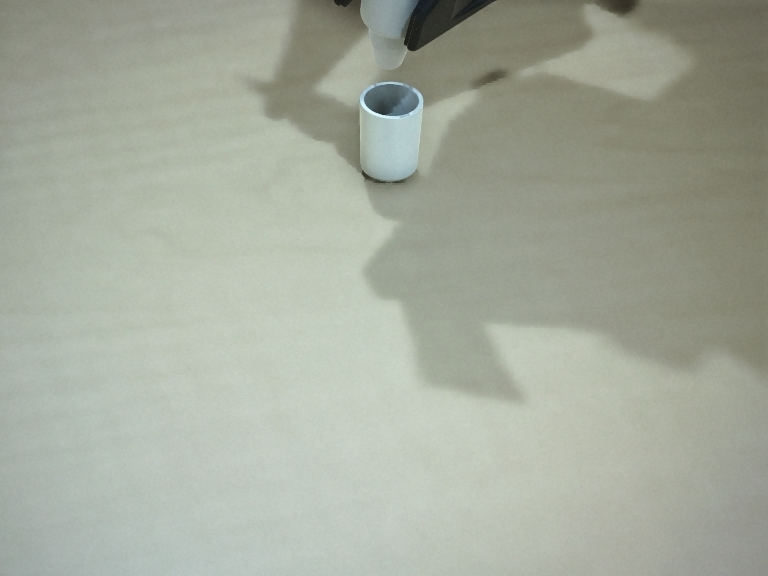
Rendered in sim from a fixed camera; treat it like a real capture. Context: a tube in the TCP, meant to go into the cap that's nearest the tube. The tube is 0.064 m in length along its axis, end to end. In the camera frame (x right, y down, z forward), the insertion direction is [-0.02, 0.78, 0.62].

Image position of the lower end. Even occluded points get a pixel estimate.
x=387, y=60
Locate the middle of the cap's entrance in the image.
x=391, y=100
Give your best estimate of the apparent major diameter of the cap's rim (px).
55 px
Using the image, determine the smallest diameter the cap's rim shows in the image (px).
31 px
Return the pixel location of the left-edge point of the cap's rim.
x=364, y=99
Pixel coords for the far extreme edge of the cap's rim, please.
x=391, y=84
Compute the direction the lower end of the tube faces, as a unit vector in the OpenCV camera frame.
[-0.09, 0.61, 0.78]
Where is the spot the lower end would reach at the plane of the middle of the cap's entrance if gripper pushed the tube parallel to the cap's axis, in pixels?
x=386, y=105
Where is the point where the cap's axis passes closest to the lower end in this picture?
x=392, y=55
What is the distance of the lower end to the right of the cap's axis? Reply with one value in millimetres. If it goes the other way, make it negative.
-1.2
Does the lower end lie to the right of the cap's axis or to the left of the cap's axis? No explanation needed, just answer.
Left
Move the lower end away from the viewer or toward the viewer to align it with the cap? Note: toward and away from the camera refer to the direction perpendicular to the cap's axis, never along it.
Away
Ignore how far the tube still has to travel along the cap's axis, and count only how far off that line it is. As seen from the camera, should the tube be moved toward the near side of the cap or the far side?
far
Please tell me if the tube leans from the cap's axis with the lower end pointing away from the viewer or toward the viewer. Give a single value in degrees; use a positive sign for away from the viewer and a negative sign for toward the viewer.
13
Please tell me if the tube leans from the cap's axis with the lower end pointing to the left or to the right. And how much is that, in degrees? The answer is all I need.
Left, 4°
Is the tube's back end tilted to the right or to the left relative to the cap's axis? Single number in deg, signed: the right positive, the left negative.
4
